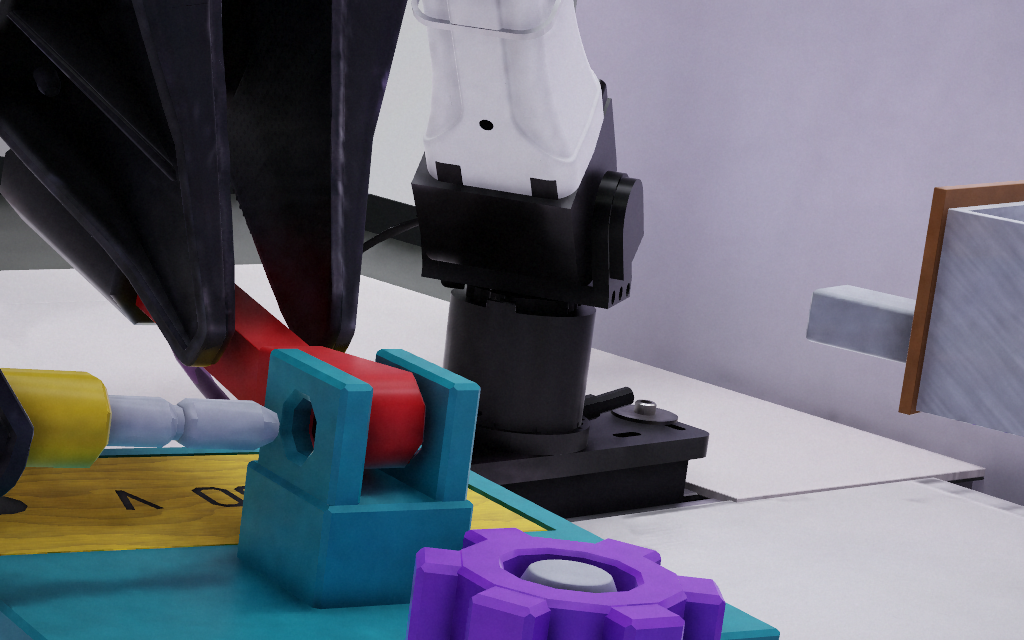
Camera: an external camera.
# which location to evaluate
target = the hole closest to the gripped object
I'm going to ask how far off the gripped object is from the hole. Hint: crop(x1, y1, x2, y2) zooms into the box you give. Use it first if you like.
crop(100, 370, 360, 630)
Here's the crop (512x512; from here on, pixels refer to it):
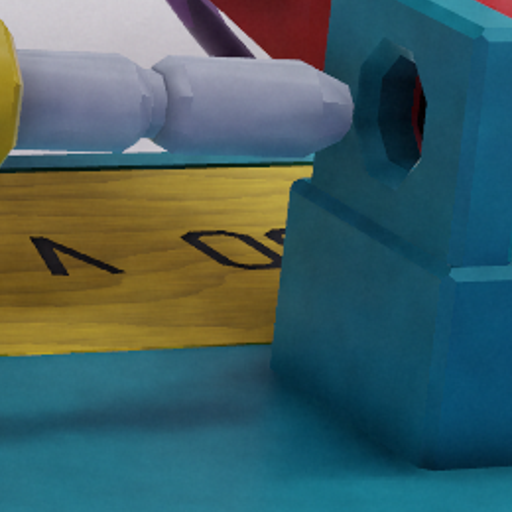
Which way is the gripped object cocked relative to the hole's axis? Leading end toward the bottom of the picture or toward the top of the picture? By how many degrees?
Down, 3°
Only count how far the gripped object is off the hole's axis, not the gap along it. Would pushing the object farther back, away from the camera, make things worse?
Yes
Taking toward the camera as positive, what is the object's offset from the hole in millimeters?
-2.9 mm
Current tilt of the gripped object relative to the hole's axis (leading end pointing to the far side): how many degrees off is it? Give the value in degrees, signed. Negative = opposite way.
1
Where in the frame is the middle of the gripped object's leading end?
(341, 110)
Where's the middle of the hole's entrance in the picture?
(391, 113)
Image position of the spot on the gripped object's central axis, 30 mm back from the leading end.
(27, 99)
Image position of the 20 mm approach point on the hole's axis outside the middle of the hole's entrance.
(184, 117)
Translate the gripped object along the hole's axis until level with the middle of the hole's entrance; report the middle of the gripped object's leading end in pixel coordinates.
(376, 109)
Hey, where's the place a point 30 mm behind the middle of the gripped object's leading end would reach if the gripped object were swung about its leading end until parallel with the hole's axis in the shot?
(24, 115)
